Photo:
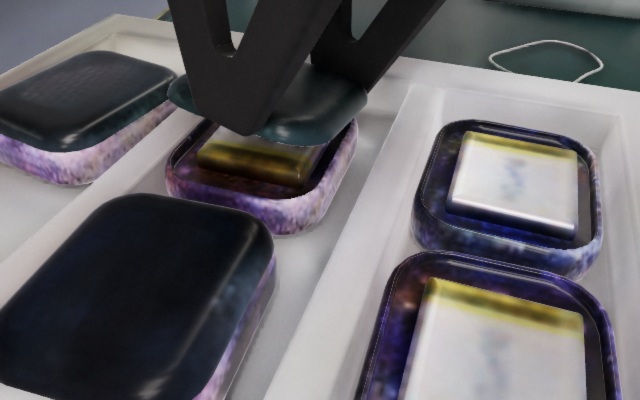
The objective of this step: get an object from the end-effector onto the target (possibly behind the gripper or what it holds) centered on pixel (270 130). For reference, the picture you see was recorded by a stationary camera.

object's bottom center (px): (275, 96)
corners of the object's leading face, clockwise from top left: (147, 98), (246, 53), (376, 94), (316, 157)
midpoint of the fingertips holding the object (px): (288, 108)
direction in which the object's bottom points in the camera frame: [-0.20, 0.84, 0.50]
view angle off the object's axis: 69.3 deg
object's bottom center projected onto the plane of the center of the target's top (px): (276, 127)
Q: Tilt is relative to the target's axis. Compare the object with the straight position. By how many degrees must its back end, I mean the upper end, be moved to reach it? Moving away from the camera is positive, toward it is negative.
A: -7.0°
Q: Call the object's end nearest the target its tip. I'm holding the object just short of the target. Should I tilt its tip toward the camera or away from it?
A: Away from the camera.
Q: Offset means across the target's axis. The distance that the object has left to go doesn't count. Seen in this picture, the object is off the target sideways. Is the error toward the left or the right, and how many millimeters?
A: Toward the right, 1 mm
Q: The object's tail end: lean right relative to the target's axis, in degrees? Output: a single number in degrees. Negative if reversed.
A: 10.8
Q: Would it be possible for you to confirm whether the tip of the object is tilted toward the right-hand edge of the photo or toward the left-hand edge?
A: It is tilted toward the left-hand edge.
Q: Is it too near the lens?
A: No
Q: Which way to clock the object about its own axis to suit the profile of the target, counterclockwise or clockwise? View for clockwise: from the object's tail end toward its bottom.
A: counterclockwise
